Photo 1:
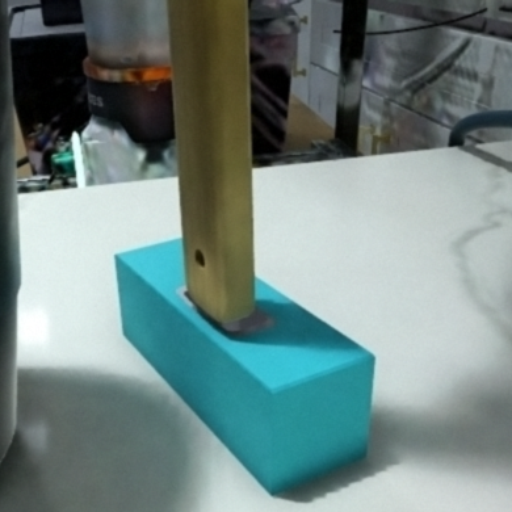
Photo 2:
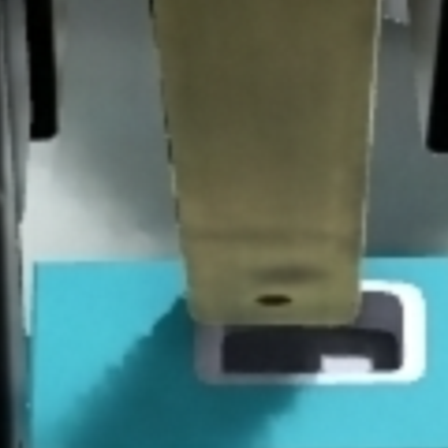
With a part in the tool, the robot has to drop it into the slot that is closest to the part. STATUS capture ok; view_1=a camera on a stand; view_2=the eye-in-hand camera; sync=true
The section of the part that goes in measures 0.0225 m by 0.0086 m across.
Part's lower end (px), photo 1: x=217, y=308
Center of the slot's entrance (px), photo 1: x=222, y=306
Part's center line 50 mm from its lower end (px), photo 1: x=206, y=97
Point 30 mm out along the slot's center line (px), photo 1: x=219, y=191
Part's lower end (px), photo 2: x=274, y=298
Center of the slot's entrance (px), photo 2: x=309, y=331
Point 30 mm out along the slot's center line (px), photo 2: x=308, y=273
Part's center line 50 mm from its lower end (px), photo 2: x=272, y=183
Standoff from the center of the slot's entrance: 2.5 mm
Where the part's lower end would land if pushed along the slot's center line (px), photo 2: x=274, y=303
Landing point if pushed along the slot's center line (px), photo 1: x=218, y=317
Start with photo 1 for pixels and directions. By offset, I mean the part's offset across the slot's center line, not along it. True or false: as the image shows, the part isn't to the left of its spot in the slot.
False
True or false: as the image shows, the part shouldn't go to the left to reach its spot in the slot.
True
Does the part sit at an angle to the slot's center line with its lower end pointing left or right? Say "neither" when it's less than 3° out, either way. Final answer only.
neither
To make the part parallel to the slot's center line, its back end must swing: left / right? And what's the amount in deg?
Right, 1°
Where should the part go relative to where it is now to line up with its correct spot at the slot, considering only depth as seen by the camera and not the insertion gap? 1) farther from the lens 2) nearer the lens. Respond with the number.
1
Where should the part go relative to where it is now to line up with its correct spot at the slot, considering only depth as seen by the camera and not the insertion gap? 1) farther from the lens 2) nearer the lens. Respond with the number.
1
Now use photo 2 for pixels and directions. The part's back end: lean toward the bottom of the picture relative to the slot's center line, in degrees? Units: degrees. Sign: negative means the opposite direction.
-1
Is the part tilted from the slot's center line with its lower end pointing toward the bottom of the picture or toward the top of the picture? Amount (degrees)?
Down, 1°
